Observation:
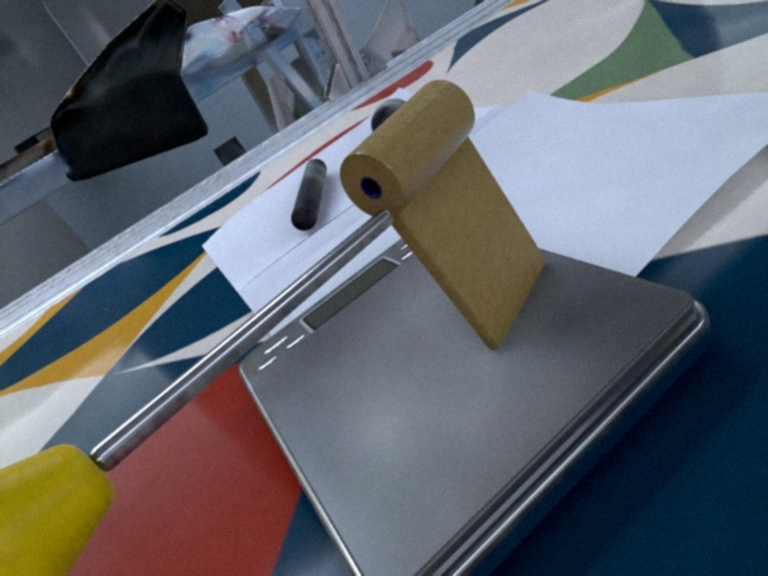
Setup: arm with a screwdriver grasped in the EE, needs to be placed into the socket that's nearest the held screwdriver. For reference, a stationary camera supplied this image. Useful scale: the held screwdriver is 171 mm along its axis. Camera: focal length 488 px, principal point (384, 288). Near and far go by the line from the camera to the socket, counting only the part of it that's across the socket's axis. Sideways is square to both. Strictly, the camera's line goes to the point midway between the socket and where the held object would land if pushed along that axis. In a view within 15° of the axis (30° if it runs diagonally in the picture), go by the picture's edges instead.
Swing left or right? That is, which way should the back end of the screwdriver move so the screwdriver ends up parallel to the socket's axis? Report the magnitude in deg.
right, 6°
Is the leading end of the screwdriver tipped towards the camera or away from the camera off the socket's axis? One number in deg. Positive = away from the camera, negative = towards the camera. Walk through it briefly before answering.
If it were straight, the screwdriver would be seen about 51° from end-on
It's seen about 50° from end-on
Its back end leans 51 - 50 = 1° towards the camera, so its leading end points away from the camera
So: 1
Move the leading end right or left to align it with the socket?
left
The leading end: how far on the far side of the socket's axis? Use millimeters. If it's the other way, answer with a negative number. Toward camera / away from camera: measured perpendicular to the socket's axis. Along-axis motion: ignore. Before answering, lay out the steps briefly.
Leading end at (387, 215), socket at (371, 188)
Gap along the axis ≈ 2.1 mm
Pushed straight in, it lands at (392, 210)
Its miss has a component of 1.5 px away from the camera
Scale that way ≈ 2.74 px/mm
Offset = 1.5 / 2.74 = 0.5 mm
So: 0.5
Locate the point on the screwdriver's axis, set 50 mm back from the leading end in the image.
(224, 354)
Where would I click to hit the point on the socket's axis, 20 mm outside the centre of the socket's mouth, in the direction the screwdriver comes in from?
(320, 239)
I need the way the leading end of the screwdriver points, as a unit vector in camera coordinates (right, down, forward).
[0.59, -0.58, 0.57]
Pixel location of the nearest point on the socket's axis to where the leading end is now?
(366, 193)
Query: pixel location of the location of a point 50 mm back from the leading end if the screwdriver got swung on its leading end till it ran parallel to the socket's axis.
(244, 376)
